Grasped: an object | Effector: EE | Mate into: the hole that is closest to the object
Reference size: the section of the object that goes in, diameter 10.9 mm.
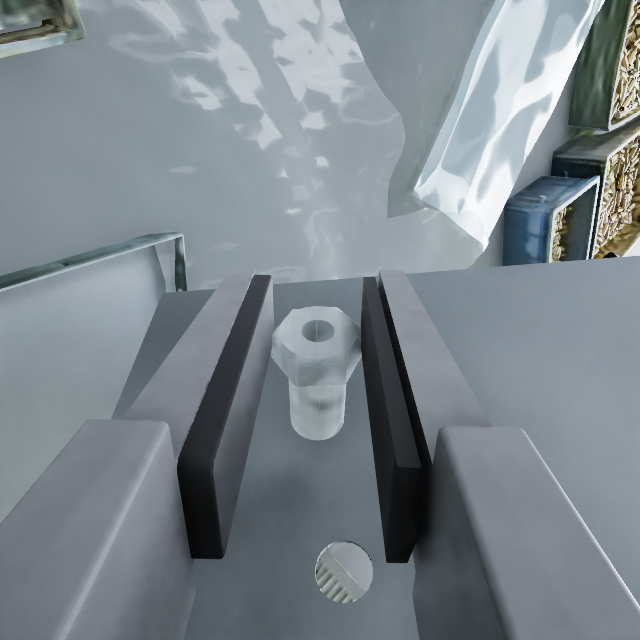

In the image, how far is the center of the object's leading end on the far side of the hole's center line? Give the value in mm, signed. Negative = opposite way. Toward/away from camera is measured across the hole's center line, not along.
23.7
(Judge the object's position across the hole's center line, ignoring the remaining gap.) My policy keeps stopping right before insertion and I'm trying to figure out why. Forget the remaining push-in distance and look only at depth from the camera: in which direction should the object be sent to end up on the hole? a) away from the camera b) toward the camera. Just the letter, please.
b
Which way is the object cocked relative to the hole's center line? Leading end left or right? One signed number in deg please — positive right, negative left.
-7.2
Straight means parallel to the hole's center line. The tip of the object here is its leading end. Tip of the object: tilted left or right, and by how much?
Left by 7.2°
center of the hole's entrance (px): (343, 570)
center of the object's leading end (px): (317, 419)
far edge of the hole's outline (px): (338, 540)
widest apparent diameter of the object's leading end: 53 px
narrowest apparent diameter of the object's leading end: 43 px
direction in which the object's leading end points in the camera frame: [-0.01, 0.76, 0.65]
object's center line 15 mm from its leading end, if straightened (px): (308, 373)
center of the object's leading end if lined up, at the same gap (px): (336, 534)
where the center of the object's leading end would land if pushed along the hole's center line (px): (325, 462)
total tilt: 7.2 deg
